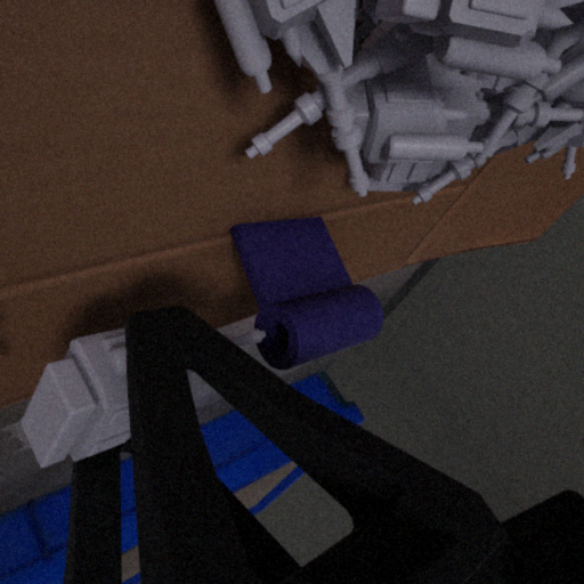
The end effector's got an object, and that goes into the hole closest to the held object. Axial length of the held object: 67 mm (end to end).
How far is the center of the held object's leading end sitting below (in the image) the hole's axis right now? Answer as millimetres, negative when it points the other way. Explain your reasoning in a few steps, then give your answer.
Leading end at (263, 333), hole at (275, 337)
Gap along the axis ≈ 2.0 mm
Pushed straight in, it lands at (268, 332)
Its miss has a component of 6.7 px toward the top of the picture
Scale that way ≈ 3.37 px/mm
Offset = 6.7 / 3.37 = 2.0 mm
Answer: -2.0
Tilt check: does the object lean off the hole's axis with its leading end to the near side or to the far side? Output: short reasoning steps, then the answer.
If it were straight, the object would be seen about 52° from end-on
It's seen about 46° from end-on
Its rear end leans 52 - 46 = 6° to the near side, so its leading end points to the far side
Answer: Far side
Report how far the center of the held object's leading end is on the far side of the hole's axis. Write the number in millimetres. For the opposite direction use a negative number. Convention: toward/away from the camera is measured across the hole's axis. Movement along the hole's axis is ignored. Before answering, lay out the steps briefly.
Leading end at (263, 333), hole at (275, 337)
Gap along the axis ≈ 2.0 mm
Pushed straight in, it lands at (268, 332)
Its miss has a component of 5.8 px to the far side
Scale that way ≈ 2.13 px/mm
Offset = 5.8 / 2.13 = 2.7 mm
Answer: 2.7
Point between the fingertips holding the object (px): (127, 355)
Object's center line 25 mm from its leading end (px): (196, 353)
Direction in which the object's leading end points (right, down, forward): [0.66, -0.14, 0.74]
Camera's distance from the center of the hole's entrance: 15.9 cm
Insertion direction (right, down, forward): [0.72, -0.16, 0.68]
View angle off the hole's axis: 50°
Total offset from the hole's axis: 3.4 mm
